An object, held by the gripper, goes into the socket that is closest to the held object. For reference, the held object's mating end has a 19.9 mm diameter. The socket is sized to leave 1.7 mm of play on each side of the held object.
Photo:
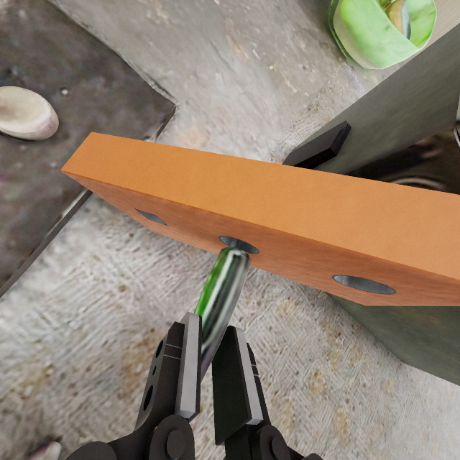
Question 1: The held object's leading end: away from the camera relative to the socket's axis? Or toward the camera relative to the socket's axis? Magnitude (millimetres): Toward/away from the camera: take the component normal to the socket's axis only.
Unclear from this view: probably between 2.0 mm toward and 9.0 mm away. A closer look or another angle would help.
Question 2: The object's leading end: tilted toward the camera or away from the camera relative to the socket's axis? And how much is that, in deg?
Toward, 1 deg
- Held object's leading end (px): (237, 251)
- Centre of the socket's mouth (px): (238, 245)
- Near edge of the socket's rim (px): (240, 240)
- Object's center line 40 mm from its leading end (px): (210, 318)
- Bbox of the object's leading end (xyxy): [225, 244, 251, 256]
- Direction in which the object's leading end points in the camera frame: [0.38, -0.88, 0.29]
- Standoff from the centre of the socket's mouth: 2.7 mm
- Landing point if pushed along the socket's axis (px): (239, 246)
